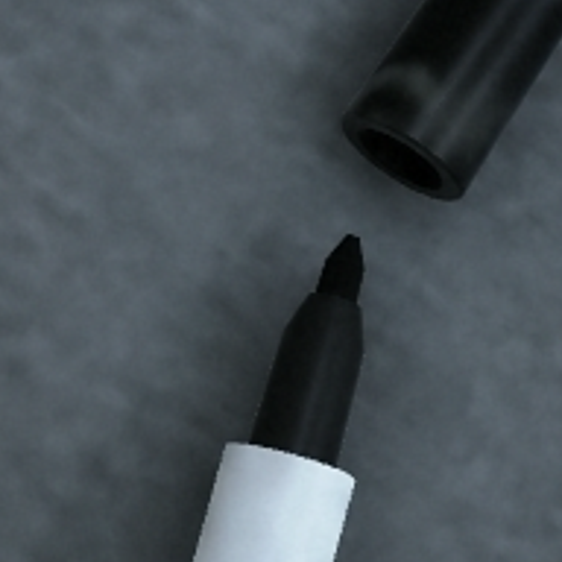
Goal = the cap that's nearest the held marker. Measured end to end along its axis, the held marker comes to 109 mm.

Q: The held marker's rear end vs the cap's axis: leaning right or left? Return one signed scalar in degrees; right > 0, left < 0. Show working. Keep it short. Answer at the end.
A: Leading end at [352, 237]
30 mm back along its center line: [269, 538]
If it were straight, that would be at [179, 498]
The difference has a component of 96.1 px right
At about 10.83 px/mm, that's 96.1 / 10.83 = 8.9 mm
Its rear end leans asin(8.9 / 30) = 17° that way, so its leading end points left
=> +17
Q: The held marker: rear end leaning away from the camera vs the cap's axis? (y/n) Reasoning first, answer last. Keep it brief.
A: If it were straight, the held marker would be seen about 77° from end-on
It's seen about 72° from end-on
Its rear end leans 77 - 72 = 5° toward the camera, so its leading end points away from the camera
=> No
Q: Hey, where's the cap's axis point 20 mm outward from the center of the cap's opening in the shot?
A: [291, 324]
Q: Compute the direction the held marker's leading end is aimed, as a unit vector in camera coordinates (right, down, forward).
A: [0.25, -0.92, 0.28]
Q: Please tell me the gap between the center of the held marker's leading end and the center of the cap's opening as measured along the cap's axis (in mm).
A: 9.7 mm
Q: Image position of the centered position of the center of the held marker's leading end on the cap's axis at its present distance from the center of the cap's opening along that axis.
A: [347, 238]
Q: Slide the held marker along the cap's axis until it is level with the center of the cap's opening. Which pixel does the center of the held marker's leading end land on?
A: [405, 157]
